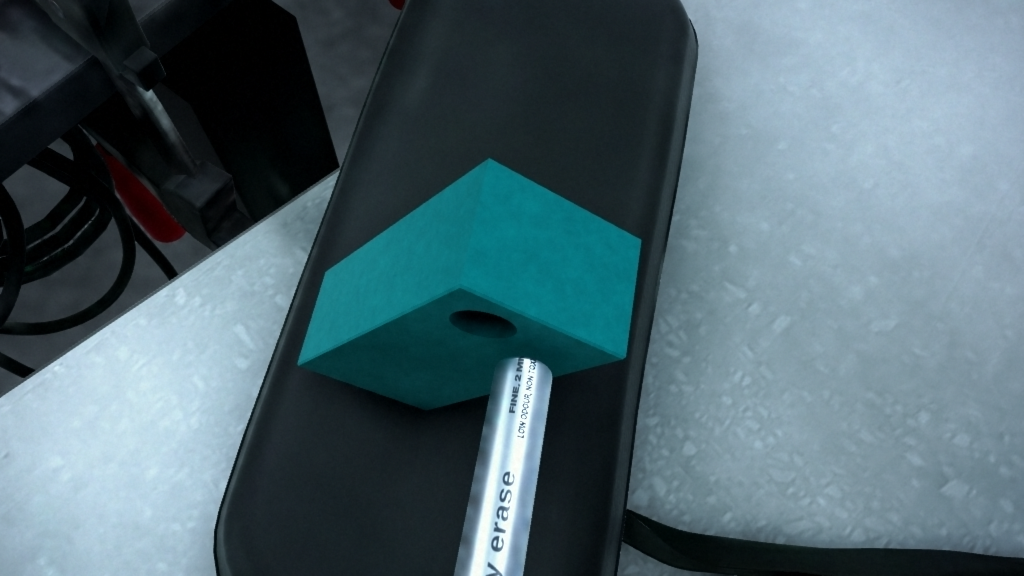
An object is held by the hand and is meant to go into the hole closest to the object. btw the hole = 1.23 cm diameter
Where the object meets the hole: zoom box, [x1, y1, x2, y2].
[360, 250, 650, 540]
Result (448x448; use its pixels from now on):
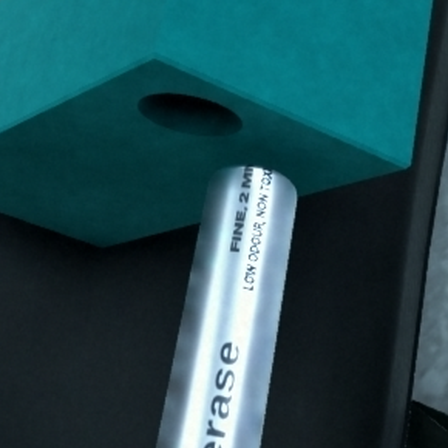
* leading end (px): (253, 184)
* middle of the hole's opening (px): (189, 115)
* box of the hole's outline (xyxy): [137, 93, 242, 136]
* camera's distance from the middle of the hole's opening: 14.3 cm
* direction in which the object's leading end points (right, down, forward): [0.16, -0.80, 0.57]
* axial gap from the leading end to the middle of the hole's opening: 5.7 mm
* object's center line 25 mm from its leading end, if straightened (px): (212, 403)
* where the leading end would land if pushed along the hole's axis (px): (262, 138)
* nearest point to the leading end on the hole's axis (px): (180, 161)

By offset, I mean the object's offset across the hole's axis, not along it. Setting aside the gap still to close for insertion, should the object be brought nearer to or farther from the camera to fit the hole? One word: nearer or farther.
nearer

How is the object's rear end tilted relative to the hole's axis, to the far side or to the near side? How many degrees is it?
near side, 11 degrees

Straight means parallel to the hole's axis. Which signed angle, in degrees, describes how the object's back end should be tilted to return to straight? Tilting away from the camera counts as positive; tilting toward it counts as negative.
+11°
